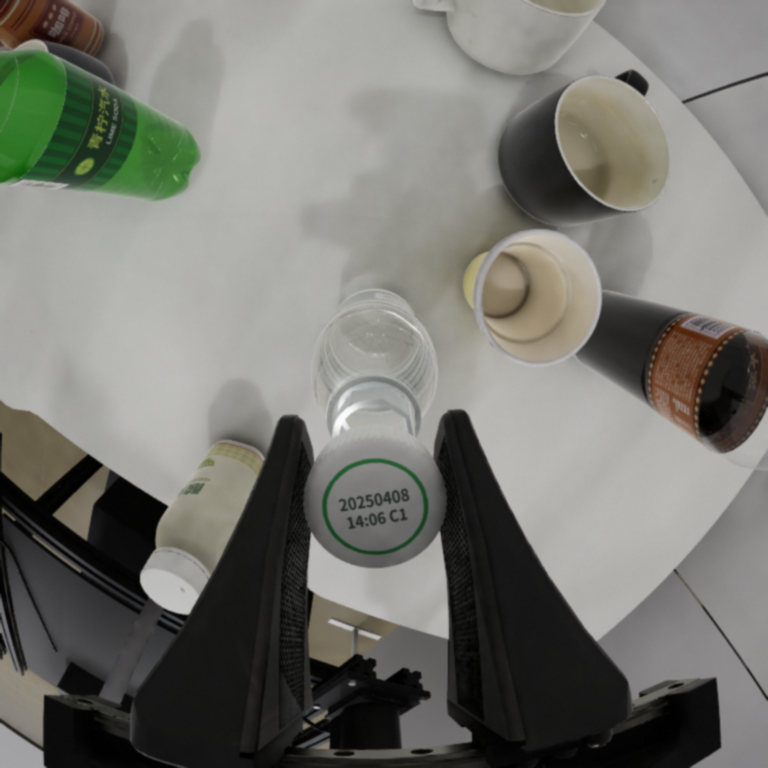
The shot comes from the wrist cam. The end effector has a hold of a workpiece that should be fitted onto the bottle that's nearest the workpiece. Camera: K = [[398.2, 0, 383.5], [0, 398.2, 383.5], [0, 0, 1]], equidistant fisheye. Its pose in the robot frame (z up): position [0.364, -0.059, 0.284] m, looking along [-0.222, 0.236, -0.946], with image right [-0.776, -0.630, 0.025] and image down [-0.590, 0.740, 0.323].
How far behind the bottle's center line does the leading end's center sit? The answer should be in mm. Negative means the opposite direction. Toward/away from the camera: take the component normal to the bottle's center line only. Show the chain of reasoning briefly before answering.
Leading end at (374, 486), bottle at (373, 438)
Gap along the axis ≈ 27.0 mm
Pushed straight on, it lands at (374, 436)
Its miss has a component of 1.4 px toward the viewer
Scale that way ≈ 2.95 px/mm
Offset = 1.4 / 2.95 = 0.5 mm
So: -0.5

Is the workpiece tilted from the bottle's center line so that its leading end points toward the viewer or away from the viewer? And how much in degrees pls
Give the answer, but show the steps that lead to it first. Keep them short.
Leading end at (374, 486)
10 mm back along its center line: (375, 501)
If it were straight, that would be at (374, 511)
The difference has a component of 8.7 px toward the viewer
At about 3.62 px/mm, that's 8.7 / 3.62 = 2.4 mm
Its back end leans asin(2.4 / 10) = 14° that way, so its leading end points away from the viewer
So: 14° away

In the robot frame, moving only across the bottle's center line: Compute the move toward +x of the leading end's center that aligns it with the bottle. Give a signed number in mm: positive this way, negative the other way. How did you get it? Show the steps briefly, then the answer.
Move to the right ≈ -0.1 mm, along [-0.78, -0.63, 0.00]
Move away from the viewer ≈ 0.5 mm, along [-0.63, 0.78, 0.00]
x: -0.1 × -0.78 + 0.5 × -0.63 = -0.2 mm
So: -0.2

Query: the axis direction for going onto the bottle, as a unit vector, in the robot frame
[0.00, 0.00, -1.00]

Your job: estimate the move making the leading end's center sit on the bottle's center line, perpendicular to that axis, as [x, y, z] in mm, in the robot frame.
[-0.2, 0.4, 0.0]

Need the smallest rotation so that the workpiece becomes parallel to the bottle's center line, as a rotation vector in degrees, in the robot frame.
[-11, -8, 0]

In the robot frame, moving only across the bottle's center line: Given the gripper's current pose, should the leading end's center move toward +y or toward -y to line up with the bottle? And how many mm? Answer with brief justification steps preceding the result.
Move to the right ≈ -0.1 mm, along [-0.78, -0.63, 0.00]
Move away from the viewer ≈ 0.5 mm, along [-0.63, 0.78, 0.00]
y: -0.1 × -0.63 + 0.5 × 0.78 = 0.5 mm
So: 0.5 mm +y
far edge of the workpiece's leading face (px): (375, 543)
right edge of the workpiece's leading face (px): (438, 485)
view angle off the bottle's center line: 27°
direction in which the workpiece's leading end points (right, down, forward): [-0.03, -0.09, 1.00]
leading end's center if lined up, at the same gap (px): (374, 488)
